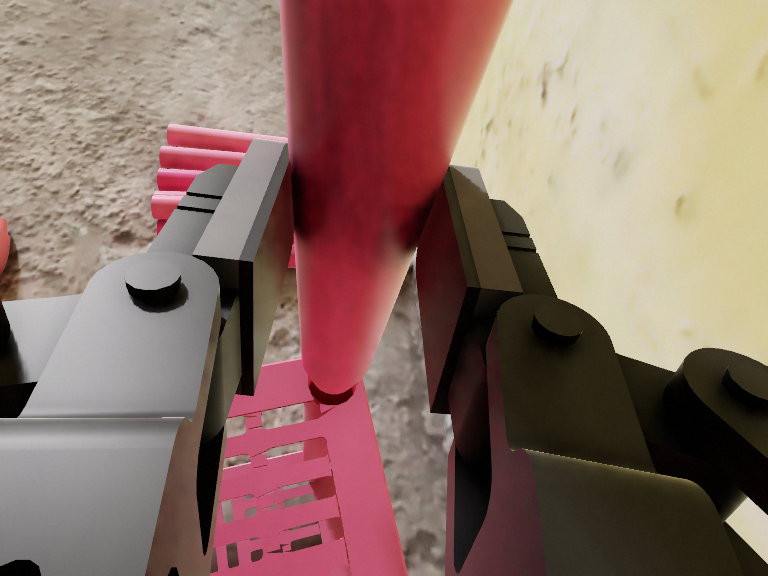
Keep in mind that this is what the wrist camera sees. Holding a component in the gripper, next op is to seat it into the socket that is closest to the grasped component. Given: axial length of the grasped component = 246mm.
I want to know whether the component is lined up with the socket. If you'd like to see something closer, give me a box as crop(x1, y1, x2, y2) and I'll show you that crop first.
crop(210, 310, 380, 480)
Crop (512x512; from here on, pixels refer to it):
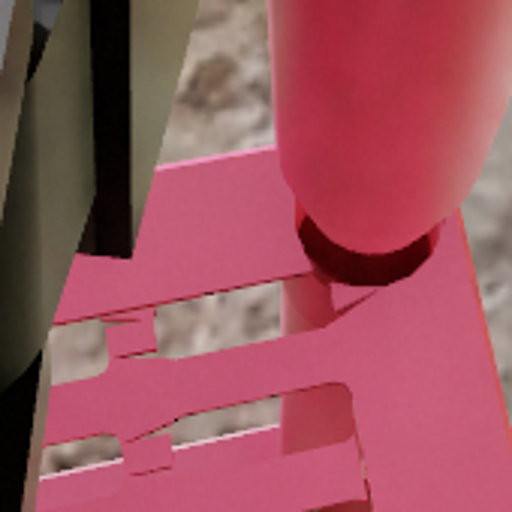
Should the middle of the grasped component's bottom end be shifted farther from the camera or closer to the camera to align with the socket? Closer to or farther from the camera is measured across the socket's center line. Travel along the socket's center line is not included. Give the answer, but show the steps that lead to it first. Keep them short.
Leading end at [373, 185], socket at [369, 214]
Gap along the axis ≈ 22.7 mm
Pushed straight in, it lands at [365, 232]
Its miss has a component of 18.9 px closer to the camera
Scale that way ≈ 6.82 px/mm
Offset = 18.9 / 6.82 = 2.8 mm
So: farther
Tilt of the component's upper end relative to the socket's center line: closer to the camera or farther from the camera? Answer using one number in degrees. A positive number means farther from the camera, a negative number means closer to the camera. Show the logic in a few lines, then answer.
If it were straight, the component would be seen about 17° from end-on
It's seen about 14° from end-on
Its upper end leans 17 - 14 = 3° closer to the camera, so its leading end points farther from the camera
So: -3
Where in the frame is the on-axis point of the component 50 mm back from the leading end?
[392, 66]
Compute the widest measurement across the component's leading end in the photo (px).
138 px
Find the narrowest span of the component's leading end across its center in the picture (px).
134 px
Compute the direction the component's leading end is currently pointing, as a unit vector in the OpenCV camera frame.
[-0.12, 0.39, 0.91]
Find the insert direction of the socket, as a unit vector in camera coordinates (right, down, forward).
[-0.14, 0.43, 0.89]
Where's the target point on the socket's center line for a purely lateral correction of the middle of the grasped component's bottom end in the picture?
[378, 165]
